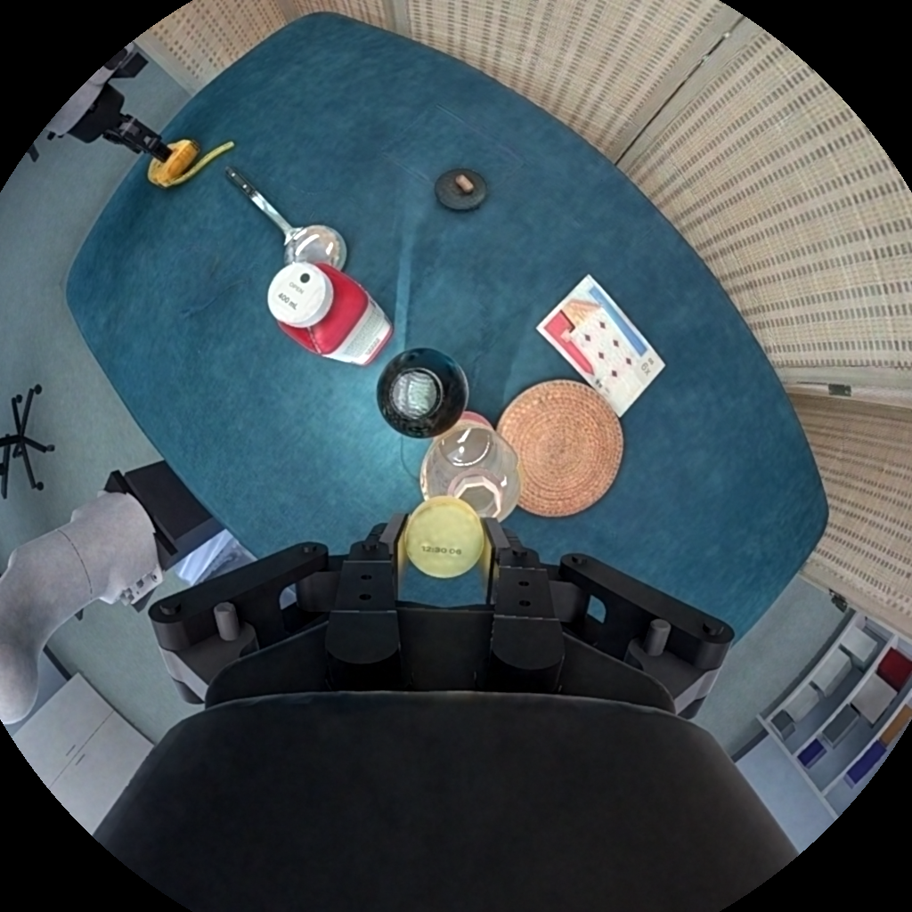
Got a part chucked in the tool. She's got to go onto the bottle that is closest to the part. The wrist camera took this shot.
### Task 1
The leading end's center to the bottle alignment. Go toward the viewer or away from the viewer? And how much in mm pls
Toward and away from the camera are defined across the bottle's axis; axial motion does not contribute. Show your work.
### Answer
Leading end at (444, 530), bottle at (477, 505)
Gap along the axis ≈ 36.4 mm
Pushed straight on, it lands at (445, 503)
Its miss has a component of 4.0 px toward the viewer
Scale that way ≈ 1.83 px/mm
Offset = 4.0 / 1.83 = 2.2 mm
Final answer: Away, 2.2 mm
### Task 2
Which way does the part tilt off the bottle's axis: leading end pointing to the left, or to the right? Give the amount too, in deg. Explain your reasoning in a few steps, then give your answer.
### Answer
Leading end at (444, 530)
10 mm back along its center line: (444, 536)
If it were straight, that would be at (444, 540)
The difference has a component of 0.8 px to the right
At about 2.53 px/mm, that's 0.8 / 2.53 = 0.3 mm
Its rear end leans asin(0.3 / 10) = 2° that way, so its leading end points to the left
Final answer: Left, 2 degrees
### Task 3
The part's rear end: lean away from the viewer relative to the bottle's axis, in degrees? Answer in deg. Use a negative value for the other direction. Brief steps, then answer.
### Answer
Leading end at (444, 530)
10 mm back along its center line: (444, 536)
If it were straight, that would be at (444, 540)
The difference has a component of 3.5 px toward the viewer
At about 2.3 px/mm, that's 3.5 / 2.3 = 1.5 mm
Its rear end leans asin(1.5 / 10) = 9° that way, so its leading end points away from the viewer
Final answer: -9
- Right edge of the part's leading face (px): (480, 527)
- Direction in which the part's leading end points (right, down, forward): [-0.03, -0.04, 1.00]
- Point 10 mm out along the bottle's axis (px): (478, 511)
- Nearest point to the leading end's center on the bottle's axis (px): (483, 532)
